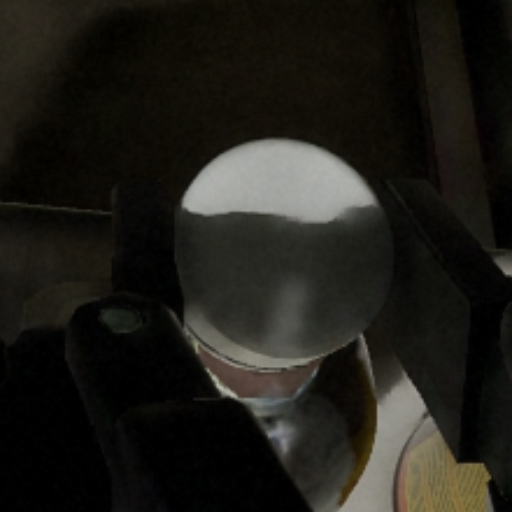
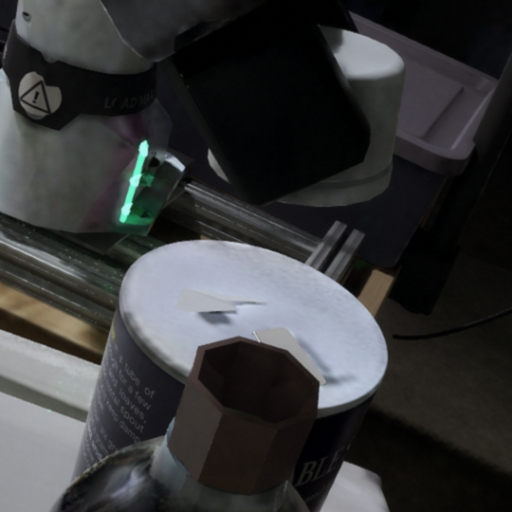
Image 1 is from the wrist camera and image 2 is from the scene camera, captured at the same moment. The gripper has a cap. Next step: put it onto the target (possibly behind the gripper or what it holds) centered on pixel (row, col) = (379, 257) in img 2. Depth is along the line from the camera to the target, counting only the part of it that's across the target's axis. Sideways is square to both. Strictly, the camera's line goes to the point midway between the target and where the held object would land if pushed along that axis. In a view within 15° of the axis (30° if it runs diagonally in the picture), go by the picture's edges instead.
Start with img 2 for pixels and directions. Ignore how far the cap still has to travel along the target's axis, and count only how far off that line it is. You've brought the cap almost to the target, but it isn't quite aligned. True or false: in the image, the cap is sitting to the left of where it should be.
True
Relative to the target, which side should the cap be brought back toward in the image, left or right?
Right
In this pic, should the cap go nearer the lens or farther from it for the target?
Nearer
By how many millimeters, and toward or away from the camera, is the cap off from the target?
8.4 mm away from the camera.
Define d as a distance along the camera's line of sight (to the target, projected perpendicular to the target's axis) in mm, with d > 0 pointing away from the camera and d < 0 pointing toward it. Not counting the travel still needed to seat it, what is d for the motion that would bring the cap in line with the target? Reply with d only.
-8.4
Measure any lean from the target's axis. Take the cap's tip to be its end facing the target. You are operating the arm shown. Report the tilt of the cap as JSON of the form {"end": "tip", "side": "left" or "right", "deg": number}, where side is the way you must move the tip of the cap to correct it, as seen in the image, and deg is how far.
{"end": "tip", "side": "left", "deg": 12}
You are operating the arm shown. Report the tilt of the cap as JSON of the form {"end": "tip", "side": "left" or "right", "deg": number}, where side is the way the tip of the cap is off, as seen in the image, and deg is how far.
{"end": "tip", "side": "right", "deg": 12}
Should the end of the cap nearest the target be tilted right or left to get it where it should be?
left
